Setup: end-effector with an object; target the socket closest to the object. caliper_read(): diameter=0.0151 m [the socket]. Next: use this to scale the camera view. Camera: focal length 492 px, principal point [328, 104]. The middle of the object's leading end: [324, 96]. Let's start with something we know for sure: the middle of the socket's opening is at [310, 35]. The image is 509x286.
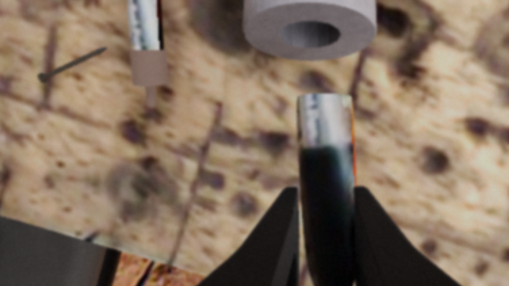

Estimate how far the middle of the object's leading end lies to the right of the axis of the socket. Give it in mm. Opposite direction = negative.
3

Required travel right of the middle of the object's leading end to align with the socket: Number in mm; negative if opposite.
-3

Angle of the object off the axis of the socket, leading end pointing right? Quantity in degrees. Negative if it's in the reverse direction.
-1

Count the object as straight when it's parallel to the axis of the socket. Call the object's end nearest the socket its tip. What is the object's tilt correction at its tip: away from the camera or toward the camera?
The tip needs 11° away from the camera.

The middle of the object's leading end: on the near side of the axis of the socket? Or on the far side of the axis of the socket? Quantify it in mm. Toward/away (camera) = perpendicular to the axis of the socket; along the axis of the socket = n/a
3 mm to the far side
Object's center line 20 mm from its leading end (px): [327, 180]
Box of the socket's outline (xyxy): [279, 21, 340, 47]
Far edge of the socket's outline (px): [310, 48]
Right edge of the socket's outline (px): [340, 35]
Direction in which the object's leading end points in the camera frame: [-0.03, -0.99, 0.11]
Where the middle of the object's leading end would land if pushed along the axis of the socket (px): [323, 41]
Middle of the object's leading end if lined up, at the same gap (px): [310, 91]
